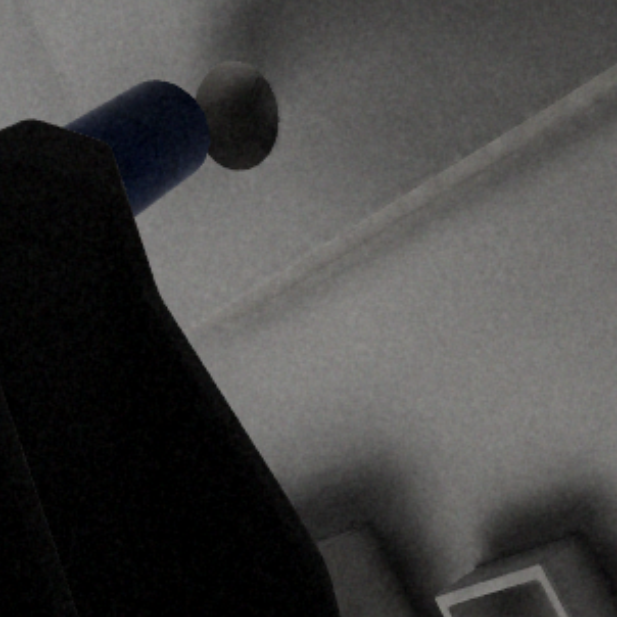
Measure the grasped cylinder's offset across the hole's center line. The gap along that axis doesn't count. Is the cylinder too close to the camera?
No.
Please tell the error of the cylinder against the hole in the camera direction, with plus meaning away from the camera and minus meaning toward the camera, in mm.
+2.2 mm
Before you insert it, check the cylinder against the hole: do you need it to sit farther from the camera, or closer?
Closer
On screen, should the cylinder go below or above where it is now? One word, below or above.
above
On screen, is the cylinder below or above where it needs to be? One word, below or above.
below
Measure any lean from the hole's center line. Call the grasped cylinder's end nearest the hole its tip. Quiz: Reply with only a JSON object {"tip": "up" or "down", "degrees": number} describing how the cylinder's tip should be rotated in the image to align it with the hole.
{"tip": "down", "degrees": 15}
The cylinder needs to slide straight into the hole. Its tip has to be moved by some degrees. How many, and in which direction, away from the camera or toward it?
11 degrees, toward the camera.
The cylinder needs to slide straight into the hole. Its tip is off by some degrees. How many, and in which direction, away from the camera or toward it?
11 degrees, away from the camera.
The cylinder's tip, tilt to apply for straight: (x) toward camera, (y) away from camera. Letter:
x
